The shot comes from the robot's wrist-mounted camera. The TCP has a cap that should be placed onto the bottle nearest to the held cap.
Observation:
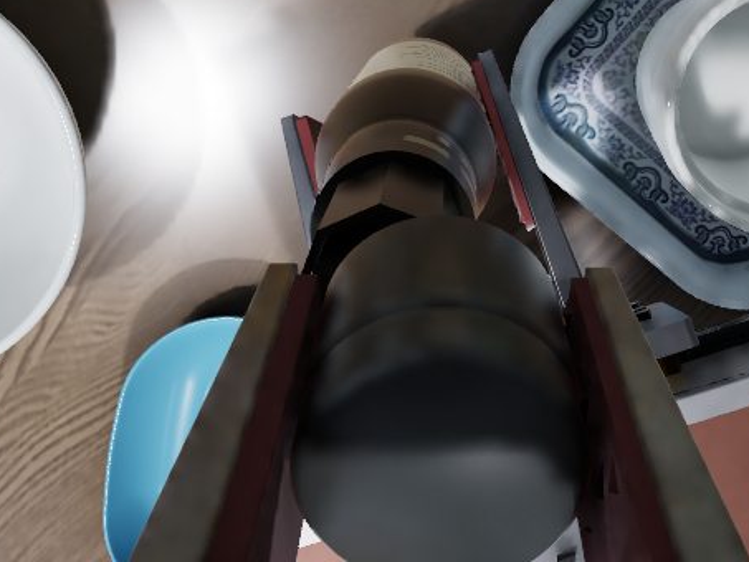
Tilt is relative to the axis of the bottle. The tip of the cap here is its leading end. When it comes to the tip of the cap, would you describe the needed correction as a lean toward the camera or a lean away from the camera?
Away
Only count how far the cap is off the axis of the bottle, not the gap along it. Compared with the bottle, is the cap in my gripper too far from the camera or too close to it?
It's too close to the camera.
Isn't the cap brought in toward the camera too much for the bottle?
Yes
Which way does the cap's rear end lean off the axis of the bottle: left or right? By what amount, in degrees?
right, 1°
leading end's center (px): (440, 322)
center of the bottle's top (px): (383, 287)
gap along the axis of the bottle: 11.7 mm
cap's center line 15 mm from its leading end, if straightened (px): (440, 384)
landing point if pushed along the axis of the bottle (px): (440, 285)
